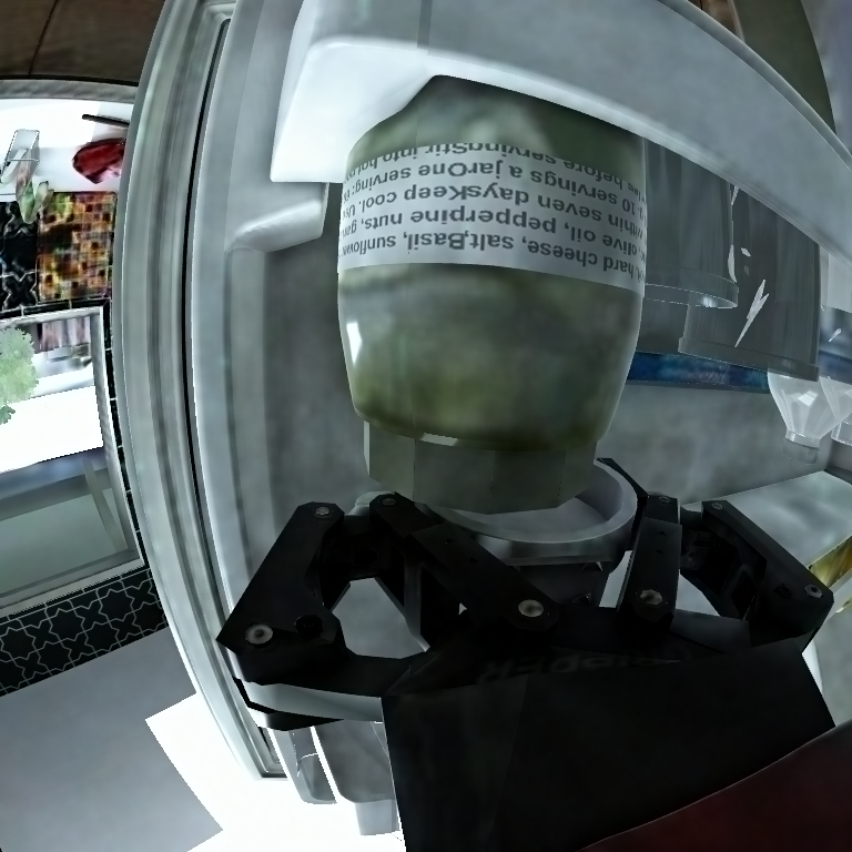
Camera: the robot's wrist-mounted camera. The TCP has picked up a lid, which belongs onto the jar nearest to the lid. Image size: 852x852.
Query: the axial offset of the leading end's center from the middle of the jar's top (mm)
7.8 mm
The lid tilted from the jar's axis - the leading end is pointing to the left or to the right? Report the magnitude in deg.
Left, 1°
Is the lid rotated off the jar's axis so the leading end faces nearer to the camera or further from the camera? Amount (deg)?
Nearer, 1°
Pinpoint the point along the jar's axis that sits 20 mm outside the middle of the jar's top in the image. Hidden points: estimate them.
(470, 519)
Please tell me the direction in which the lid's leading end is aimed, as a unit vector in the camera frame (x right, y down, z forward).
[0.03, -0.95, -0.30]
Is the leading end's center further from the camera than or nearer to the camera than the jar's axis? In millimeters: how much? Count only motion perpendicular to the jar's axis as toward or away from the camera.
Further, 9.3 mm
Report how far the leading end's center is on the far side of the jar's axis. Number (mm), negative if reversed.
9.3
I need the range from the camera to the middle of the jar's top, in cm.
12.6 cm
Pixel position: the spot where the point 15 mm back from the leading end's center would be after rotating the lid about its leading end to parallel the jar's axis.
(519, 519)
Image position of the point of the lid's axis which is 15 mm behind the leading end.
(520, 519)
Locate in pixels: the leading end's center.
(525, 479)
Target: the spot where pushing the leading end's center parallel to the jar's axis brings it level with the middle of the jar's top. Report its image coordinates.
(529, 457)
